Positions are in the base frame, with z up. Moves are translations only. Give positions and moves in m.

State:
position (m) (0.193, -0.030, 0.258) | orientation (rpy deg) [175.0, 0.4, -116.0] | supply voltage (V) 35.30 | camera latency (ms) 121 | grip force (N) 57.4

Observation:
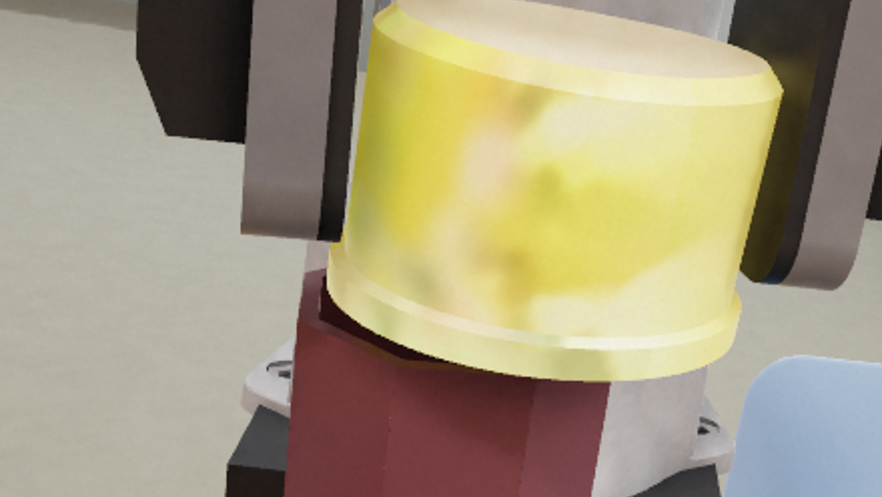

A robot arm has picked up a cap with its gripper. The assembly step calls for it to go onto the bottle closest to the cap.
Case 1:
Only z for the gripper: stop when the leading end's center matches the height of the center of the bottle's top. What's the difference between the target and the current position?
(0.000, 0.000, -0.003)
